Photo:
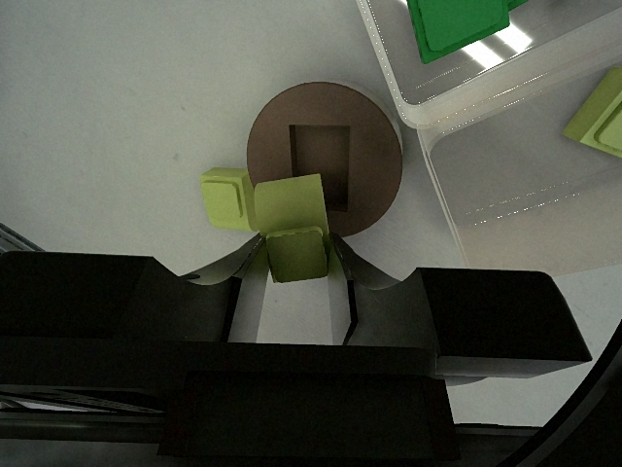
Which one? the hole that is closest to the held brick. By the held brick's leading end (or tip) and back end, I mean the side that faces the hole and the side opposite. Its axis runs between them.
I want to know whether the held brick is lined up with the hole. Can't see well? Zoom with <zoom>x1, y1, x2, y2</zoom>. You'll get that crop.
<zoom>160, 50, 390, 280</zoom>
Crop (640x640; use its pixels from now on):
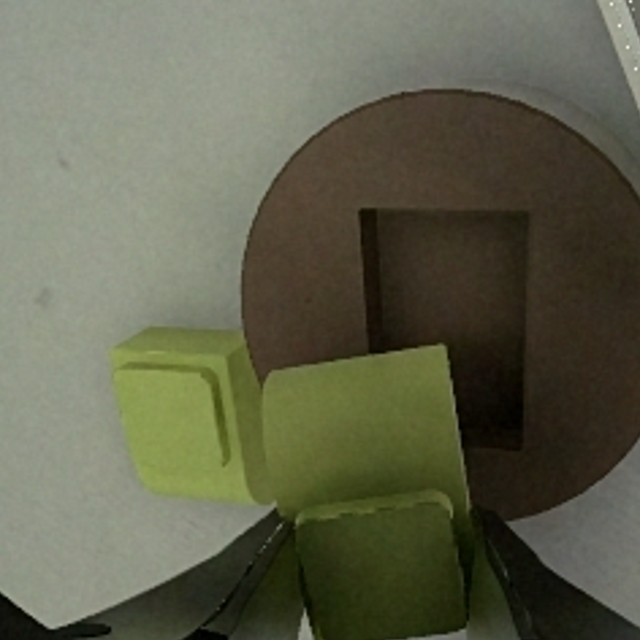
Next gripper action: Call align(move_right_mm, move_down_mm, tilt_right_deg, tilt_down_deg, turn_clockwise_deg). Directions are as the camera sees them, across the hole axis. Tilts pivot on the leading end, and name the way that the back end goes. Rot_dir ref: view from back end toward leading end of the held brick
align(6.2, -20.4, -14, 3, 8)
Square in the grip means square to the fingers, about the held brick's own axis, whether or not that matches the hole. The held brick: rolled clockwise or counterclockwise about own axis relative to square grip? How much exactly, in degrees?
counterclockwise, 11.8 deg
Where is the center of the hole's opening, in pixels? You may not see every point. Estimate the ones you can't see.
(444, 336)
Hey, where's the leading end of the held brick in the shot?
(381, 477)
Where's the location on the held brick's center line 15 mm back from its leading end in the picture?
(377, 513)
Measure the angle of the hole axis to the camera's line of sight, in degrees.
22.6 deg
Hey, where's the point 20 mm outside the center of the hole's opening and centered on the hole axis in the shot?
(419, 370)
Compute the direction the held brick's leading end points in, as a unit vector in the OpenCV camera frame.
[0.01, -0.46, 0.89]
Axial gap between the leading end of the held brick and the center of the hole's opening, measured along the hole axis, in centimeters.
2.48 cm
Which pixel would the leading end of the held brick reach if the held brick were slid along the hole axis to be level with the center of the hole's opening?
(414, 425)
